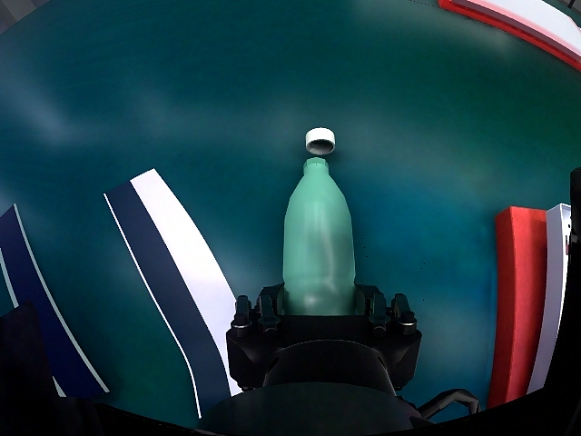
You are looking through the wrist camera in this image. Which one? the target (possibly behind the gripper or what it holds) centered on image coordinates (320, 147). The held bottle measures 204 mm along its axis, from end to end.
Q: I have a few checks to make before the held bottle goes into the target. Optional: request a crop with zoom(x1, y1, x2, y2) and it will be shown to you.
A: zoom(260, 120, 390, 250)
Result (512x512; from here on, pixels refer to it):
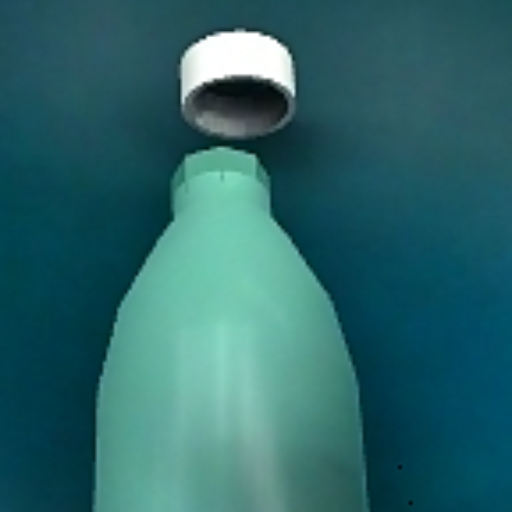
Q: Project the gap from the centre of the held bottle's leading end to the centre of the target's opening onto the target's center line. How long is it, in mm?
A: 18.4 mm
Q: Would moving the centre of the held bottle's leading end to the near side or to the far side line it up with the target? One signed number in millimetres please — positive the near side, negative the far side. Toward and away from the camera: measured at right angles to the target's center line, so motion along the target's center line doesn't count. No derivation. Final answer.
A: 4.7
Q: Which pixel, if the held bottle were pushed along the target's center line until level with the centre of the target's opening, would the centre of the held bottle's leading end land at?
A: (217, 118)
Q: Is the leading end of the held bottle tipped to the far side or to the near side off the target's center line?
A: Far side
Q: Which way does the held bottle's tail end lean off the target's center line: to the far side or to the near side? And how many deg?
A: 9° to the near side
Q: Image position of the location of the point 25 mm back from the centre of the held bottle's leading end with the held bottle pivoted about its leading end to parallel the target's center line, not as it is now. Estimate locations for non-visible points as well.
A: (223, 263)
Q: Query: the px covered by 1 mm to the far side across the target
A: 2.1
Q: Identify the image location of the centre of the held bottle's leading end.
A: (220, 177)
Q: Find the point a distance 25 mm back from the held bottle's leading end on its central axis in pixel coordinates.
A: (223, 256)
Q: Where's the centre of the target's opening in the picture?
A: (239, 108)
